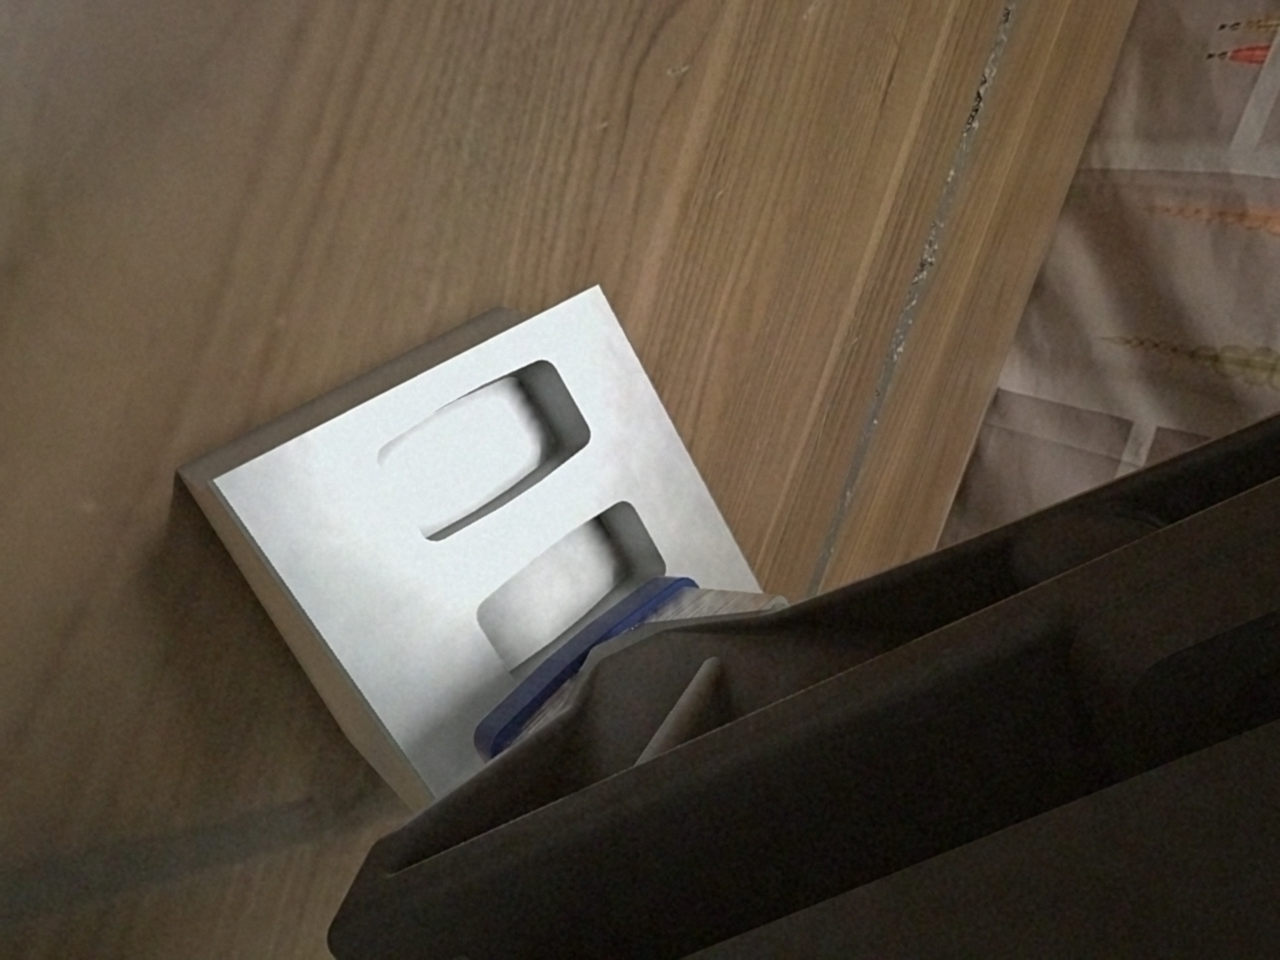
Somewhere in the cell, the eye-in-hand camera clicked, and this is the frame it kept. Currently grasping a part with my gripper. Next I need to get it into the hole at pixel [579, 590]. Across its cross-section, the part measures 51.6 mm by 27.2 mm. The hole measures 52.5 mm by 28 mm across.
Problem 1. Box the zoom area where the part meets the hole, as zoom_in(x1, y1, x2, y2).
zoom_in(180, 300, 840, 960)
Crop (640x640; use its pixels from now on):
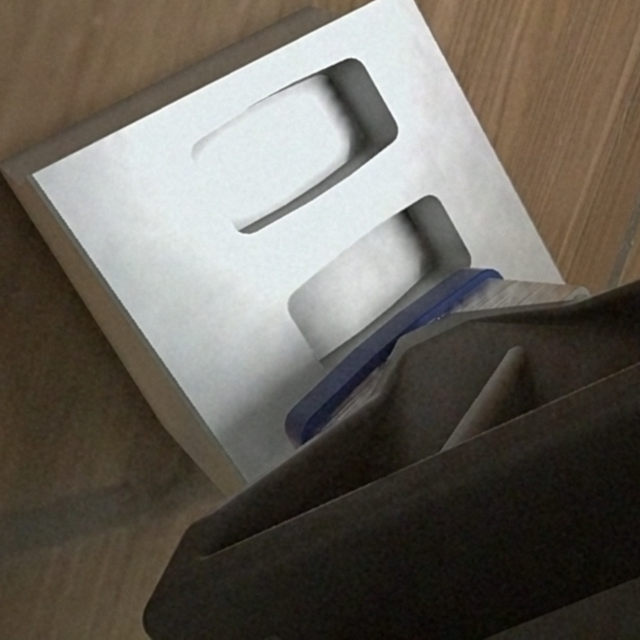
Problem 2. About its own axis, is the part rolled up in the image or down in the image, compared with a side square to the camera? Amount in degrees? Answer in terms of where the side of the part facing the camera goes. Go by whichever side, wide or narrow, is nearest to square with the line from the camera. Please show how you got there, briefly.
Across its leading end, its midline runs from [307, 468] to [489, 305]
Square to the camera, that would run from [361, 507] to [446, 264]
So it's rolled about 33° up in the image
=> 33° up
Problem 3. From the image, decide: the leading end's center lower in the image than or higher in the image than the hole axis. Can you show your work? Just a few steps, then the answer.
Leading end at [406, 379], hole at [387, 281]
Gap along the axis ≈ 35.8 mm
Pushed straight in, it lands at [337, 357]
Its miss has a component of 83.9 px down in the image
Scale that way ≈ 3.96 px/mm
Offset = 83.9 / 3.96 = 21.2 mm
=> Lower
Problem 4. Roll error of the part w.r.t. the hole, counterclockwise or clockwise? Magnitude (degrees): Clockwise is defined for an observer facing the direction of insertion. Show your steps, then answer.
Across its leading end, its midline runs from [307, 468] to [489, 305]
Matched to the hole, that would run from [307, 468] to [489, 305]
So it's rolled about 0°
=> 0°
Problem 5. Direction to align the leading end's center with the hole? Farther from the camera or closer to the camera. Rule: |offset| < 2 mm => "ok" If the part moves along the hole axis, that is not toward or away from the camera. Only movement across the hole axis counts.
Farther
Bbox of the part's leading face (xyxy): [270, 256, 516, 520]
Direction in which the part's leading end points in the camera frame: [-0.52, 0.08, 0.85]
